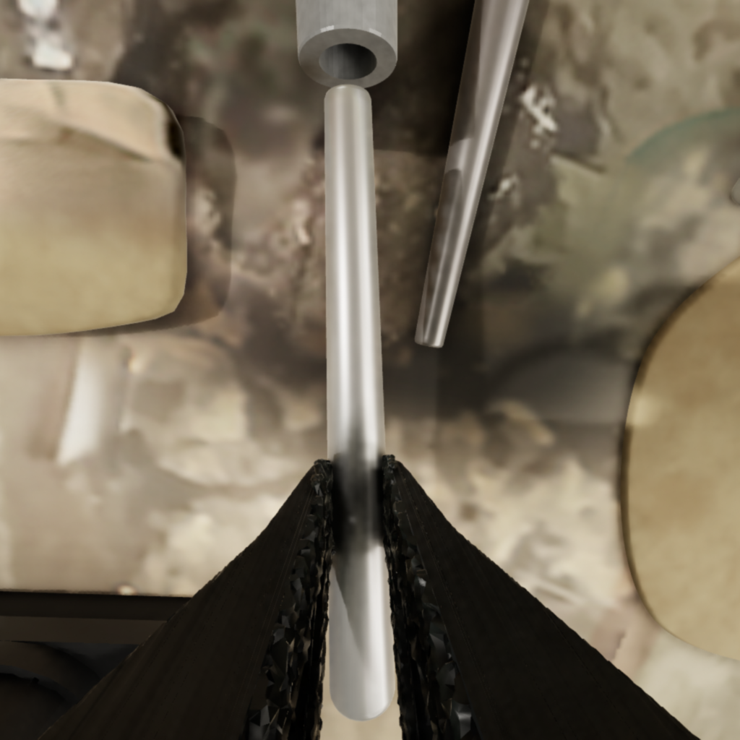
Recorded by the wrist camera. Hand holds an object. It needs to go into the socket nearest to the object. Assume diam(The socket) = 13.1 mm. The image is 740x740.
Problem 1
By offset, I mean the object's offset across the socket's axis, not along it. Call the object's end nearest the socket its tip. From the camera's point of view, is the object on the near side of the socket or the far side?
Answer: The near side.

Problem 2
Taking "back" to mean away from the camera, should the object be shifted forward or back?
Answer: back

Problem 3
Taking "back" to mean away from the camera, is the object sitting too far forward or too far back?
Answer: too far forward
